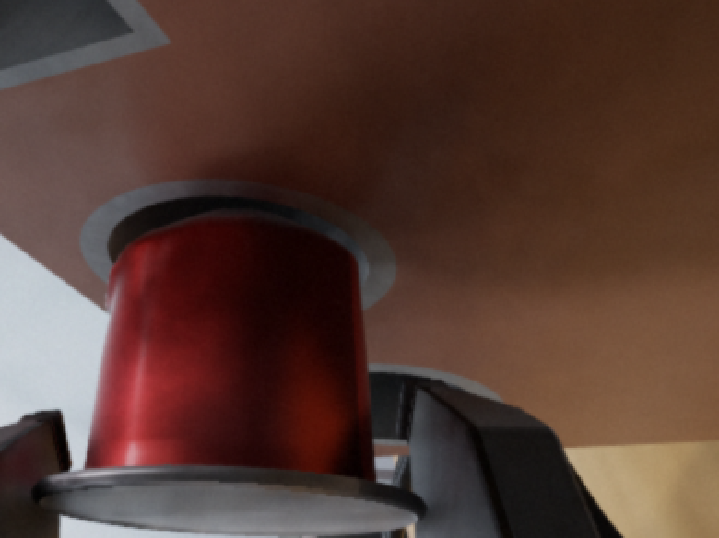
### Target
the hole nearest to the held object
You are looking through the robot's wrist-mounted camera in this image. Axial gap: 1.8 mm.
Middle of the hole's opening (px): (237, 264)
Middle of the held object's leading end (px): (240, 231)
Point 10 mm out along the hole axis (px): (227, 350)
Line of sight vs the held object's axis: 68 deg
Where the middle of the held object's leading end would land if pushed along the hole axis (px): (242, 214)
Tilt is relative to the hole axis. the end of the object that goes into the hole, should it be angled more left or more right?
right
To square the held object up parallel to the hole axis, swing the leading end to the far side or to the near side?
Far side
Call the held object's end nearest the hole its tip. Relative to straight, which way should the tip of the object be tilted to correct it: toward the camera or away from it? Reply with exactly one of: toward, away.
away
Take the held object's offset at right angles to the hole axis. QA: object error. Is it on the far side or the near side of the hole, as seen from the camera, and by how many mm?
Near side, 10.9 mm
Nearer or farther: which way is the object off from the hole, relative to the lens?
Nearer
